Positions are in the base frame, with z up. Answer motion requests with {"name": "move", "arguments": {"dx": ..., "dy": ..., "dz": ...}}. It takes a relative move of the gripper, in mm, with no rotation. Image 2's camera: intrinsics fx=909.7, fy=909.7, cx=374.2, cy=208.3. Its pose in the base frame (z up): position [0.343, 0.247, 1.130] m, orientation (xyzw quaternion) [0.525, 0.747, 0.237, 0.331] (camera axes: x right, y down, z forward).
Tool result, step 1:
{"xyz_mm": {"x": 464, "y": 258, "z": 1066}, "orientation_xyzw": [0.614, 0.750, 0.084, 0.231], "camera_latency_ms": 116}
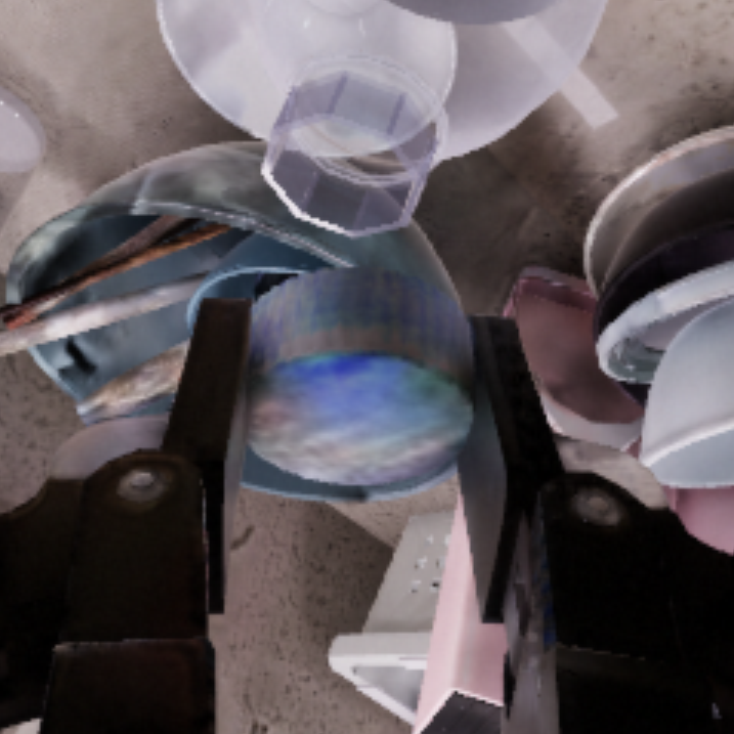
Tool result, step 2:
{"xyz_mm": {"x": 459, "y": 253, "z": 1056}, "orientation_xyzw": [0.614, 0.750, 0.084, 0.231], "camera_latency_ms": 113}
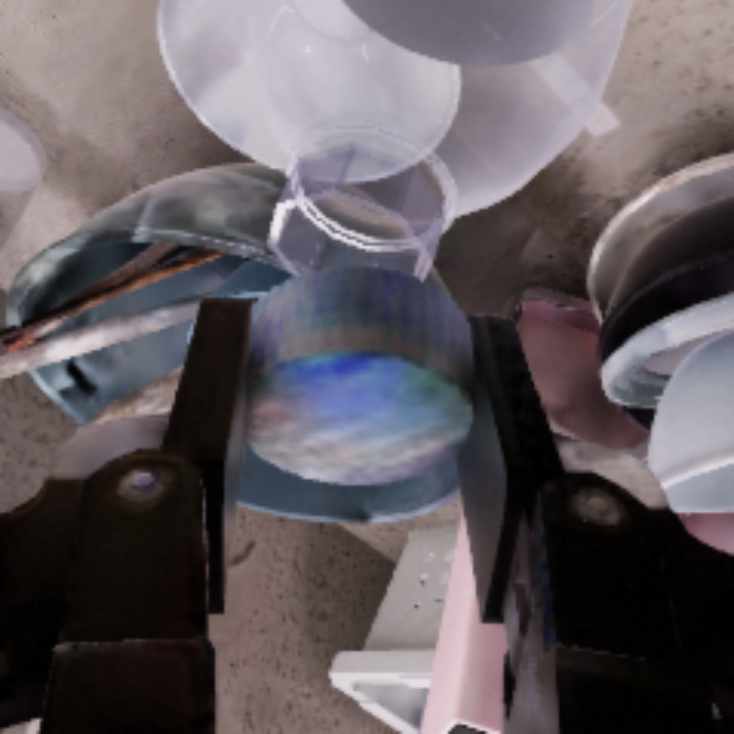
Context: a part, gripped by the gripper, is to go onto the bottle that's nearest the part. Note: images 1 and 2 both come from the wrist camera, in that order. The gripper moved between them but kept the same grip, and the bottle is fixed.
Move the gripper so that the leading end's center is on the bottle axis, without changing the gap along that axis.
{"name": "move", "arguments": {"dx": 3, "dy": -6, "dz": 0}}
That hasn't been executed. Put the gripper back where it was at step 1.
{"name": "move", "arguments": {"dx": 5, "dy": 5, "dz": 10}}
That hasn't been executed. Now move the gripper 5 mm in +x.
{"name": "move", "arguments": {"dx": 5, "dy": 0, "dz": 0}}
